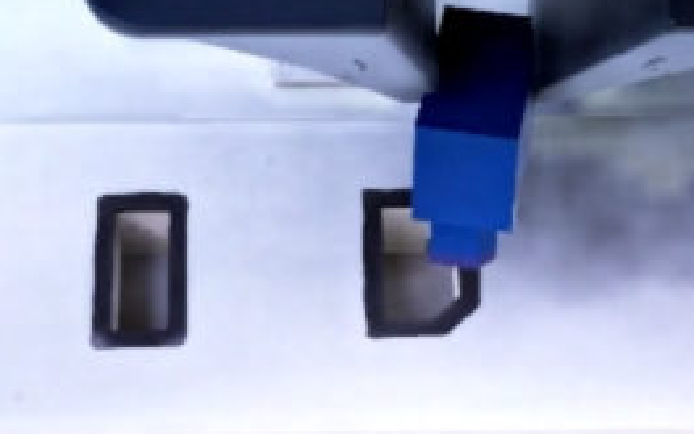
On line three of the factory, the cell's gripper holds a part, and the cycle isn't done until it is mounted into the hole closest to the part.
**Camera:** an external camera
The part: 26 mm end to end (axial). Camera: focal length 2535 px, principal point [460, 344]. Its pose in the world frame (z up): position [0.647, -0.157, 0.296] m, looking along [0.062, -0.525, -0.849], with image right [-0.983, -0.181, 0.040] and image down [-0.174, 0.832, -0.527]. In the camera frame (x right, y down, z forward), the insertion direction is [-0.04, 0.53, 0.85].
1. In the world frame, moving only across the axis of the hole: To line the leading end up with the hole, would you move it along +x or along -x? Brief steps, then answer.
Move right ≈ -6.2 mm, along [-0.99, -0.13, 0.00]
Move to the far side ≈ 5.0 mm, along [0.13, -0.99, 0.00]
x: -6.2 × -0.99 + 5.0 × 0.13 = 6.8 mm
Final answer: +x

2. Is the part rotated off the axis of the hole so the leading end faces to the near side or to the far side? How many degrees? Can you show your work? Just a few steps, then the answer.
If it were straight, the part would be seen about 35° from end-on
It's seen about 42° from end-on
Its top leans 42 - 35 = 7° to the far side, so its leading end points to the near side
Final answer: 7° to the near side

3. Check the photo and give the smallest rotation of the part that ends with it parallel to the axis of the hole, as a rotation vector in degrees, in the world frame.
[-8, -2, 0]

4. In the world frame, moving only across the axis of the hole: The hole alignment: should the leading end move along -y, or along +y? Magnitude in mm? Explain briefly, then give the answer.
Move right ≈ -6.2 mm, along [-0.99, -0.13, 0.00]
Move to the far side ≈ 5.0 mm, along [0.13, -0.99, 0.00]
y: -6.2 × -0.13 + 5.0 × -0.99 = -4.1 mm
Final answer: 4.1 mm -y

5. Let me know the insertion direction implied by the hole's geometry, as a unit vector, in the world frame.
[0.00, 0.00, -1.00]

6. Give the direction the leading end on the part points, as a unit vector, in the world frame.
[-0.03, 0.13, -0.99]

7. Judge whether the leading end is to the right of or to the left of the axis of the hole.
right

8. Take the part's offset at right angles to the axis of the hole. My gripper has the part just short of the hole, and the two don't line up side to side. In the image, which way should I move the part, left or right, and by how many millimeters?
Left, 6.2 mm

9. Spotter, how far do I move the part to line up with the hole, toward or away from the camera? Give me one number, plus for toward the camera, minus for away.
-5.0 mm

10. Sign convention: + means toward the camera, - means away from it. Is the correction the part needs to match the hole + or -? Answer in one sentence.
The correction is -.

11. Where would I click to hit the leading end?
[471, 218]

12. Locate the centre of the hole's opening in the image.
[420, 261]

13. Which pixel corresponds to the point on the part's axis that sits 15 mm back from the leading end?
[476, 135]

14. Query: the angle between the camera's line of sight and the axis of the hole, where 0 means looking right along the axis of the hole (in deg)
34

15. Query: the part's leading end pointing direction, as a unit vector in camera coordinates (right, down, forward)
[-0.04, 0.64, 0.77]

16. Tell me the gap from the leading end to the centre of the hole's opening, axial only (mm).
17.9

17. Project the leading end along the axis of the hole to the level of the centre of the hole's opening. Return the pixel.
[465, 295]
